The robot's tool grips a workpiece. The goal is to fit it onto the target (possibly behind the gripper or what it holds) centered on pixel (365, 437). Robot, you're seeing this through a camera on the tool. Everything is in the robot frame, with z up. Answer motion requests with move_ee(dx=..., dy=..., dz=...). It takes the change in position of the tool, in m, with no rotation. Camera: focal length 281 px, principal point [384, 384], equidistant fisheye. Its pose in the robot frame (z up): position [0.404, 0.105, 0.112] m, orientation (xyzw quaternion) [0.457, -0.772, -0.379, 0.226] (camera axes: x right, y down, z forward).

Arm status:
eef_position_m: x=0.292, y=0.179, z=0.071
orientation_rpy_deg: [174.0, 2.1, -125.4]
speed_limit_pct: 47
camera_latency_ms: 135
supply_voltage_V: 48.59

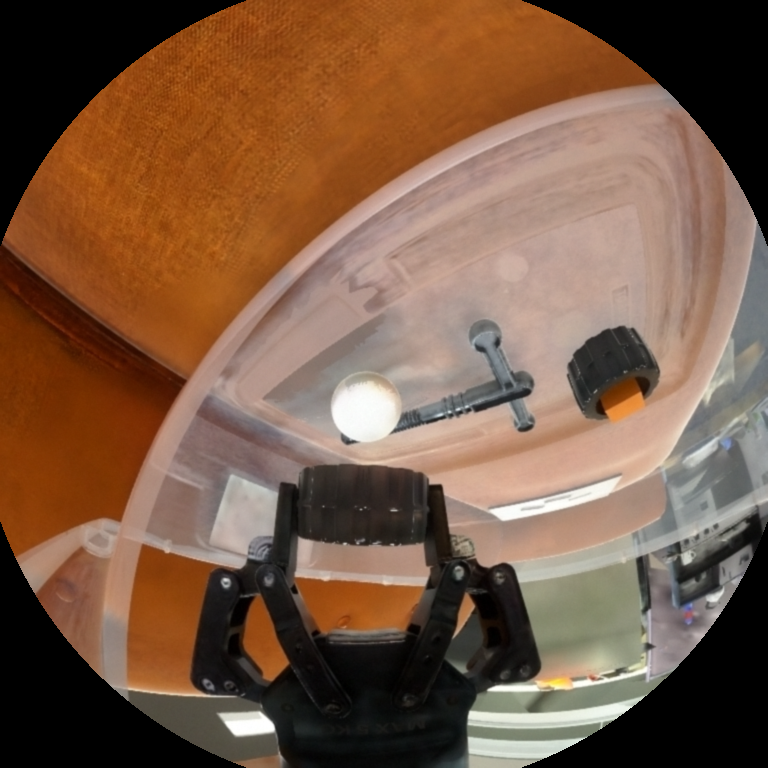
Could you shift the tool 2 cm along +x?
move_ee(dx=0.020, dy=0.000, dz=0.000)
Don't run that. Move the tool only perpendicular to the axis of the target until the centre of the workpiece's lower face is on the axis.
move_ee(dx=0.005, dy=-0.003, dz=0.000)
